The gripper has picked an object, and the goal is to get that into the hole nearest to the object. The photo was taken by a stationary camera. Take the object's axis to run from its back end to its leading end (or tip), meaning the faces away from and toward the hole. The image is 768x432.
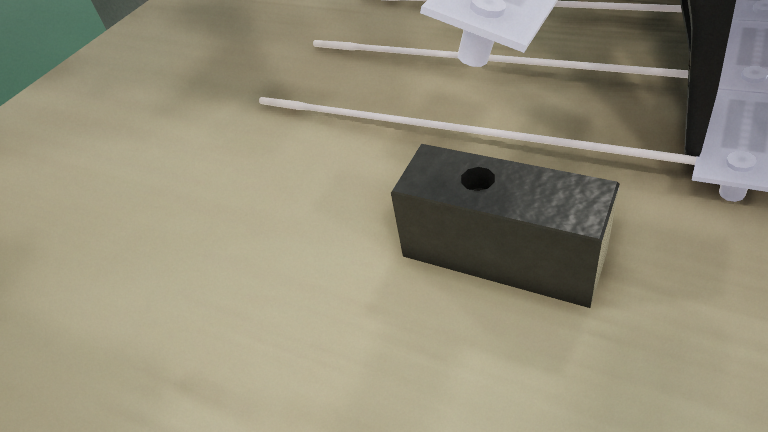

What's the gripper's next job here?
Swing the object's back end 17 degrees left, pivoting on its leading end. Then slide it straight in.
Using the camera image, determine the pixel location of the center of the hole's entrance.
[477, 178]
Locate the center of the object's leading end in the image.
[472, 57]
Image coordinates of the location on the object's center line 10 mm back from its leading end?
[485, 11]
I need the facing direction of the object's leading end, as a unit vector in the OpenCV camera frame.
[-0.14, 0.67, 0.73]
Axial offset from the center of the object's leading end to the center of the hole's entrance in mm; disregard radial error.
33.2 mm
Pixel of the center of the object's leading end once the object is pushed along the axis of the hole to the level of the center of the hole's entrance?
[477, 179]
